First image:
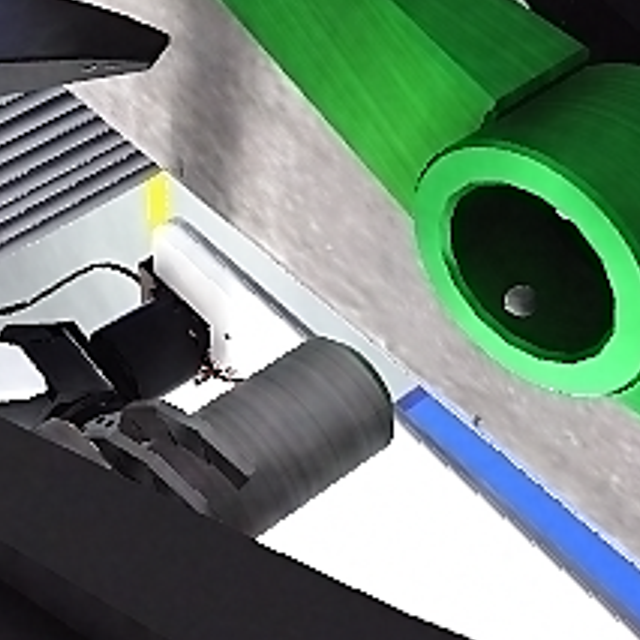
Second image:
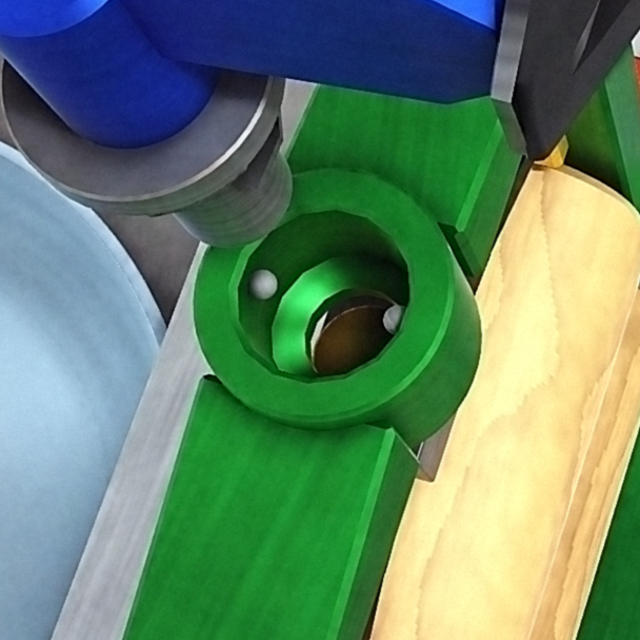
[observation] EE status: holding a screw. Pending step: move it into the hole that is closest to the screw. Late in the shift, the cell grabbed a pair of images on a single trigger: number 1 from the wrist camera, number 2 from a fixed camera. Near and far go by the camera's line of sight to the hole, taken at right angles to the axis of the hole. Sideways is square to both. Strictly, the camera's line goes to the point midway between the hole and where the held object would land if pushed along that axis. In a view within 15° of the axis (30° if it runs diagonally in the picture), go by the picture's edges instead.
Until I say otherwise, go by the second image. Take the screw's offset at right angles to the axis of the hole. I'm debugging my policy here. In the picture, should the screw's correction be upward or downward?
Downward
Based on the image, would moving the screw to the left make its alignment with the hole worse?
Yes
